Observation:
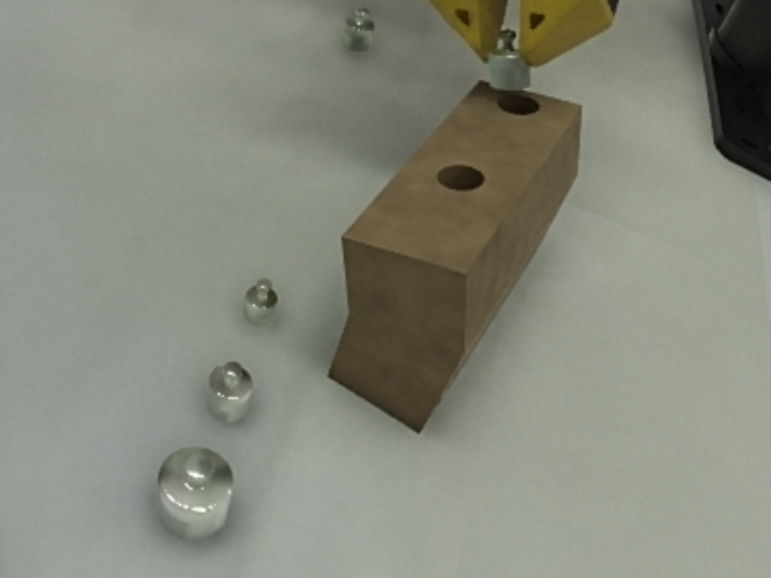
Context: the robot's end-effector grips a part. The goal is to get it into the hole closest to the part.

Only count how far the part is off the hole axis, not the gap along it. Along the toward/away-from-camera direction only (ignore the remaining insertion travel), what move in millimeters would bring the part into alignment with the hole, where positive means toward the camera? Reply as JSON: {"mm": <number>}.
{"mm": 3}
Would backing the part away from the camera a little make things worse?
Yes
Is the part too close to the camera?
No.
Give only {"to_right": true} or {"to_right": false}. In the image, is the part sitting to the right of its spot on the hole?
{"to_right": false}
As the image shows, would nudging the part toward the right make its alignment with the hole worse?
No
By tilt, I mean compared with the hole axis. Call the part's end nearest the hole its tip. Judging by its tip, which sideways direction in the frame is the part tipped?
Right
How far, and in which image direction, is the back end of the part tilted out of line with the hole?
3° to the left
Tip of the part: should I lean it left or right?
Left.
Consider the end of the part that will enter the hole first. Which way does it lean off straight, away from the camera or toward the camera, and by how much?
Toward the camera, 14°
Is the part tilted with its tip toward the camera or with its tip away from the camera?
It's tilted 14° with its tip toward the camera.
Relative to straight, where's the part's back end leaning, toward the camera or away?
It's leaning away from the camera.
